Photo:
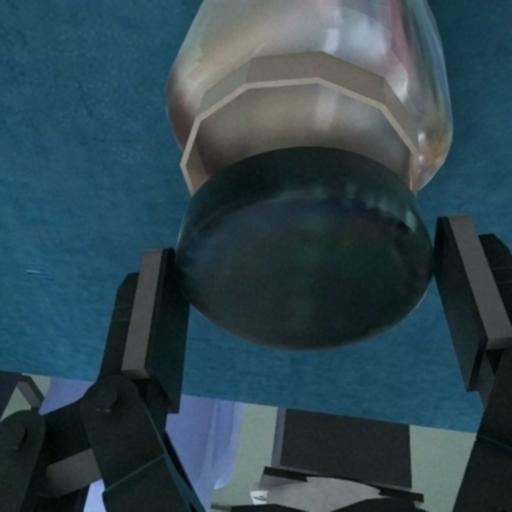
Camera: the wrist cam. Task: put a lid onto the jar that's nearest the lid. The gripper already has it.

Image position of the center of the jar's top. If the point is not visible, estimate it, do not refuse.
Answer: (297, 183)
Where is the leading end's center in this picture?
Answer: (301, 246)
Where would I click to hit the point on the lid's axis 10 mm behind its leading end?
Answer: (303, 274)
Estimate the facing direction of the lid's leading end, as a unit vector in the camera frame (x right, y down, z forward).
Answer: [0.01, -0.74, 0.67]
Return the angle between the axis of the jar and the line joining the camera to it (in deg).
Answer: 42
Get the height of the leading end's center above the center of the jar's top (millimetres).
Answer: 6.4
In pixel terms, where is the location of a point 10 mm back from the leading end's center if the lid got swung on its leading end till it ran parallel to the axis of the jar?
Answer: (298, 275)
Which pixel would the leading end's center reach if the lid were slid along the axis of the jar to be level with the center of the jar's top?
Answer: (303, 229)
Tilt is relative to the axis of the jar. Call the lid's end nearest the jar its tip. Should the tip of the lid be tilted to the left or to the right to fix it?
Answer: The tip should be tilted to the right.
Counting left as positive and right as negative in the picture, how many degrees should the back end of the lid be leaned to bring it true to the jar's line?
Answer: 7°
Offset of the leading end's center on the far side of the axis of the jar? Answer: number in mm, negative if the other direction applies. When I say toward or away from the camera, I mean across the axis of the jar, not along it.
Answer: 17.0
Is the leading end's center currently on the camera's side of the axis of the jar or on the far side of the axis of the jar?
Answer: Far side
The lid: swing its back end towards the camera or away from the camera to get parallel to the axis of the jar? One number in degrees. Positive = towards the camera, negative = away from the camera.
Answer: -2
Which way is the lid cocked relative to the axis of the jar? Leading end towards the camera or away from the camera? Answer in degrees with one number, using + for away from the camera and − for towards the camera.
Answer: 2
